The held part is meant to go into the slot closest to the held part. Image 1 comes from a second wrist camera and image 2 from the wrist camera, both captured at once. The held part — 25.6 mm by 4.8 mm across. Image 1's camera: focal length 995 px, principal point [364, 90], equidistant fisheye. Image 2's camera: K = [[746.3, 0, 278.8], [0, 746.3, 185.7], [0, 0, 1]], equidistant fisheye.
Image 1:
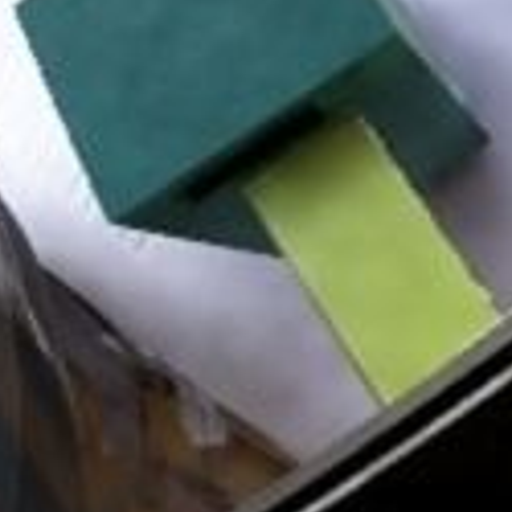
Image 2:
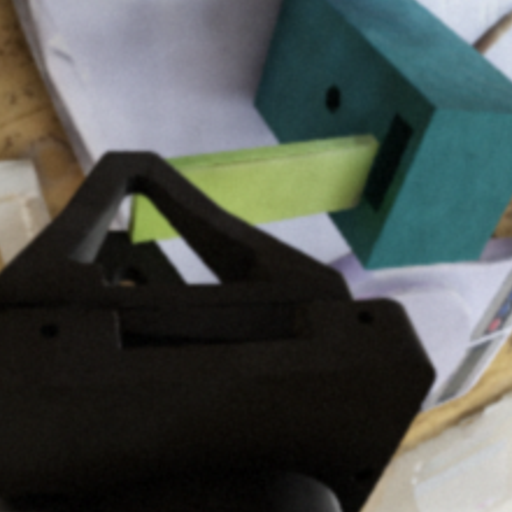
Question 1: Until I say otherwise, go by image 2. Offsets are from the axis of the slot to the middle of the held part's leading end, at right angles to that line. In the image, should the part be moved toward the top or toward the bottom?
Top
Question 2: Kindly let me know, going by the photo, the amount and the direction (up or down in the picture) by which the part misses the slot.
Down, 2.4 mm
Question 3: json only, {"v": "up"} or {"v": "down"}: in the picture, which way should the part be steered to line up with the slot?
{"v": "up"}
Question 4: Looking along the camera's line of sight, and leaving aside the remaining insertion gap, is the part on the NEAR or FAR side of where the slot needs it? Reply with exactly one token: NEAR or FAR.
FAR
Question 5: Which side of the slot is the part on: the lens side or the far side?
the far side
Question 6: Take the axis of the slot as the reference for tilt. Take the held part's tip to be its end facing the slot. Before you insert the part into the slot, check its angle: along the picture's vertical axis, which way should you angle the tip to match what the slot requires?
Down
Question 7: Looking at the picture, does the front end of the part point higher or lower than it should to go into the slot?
higher
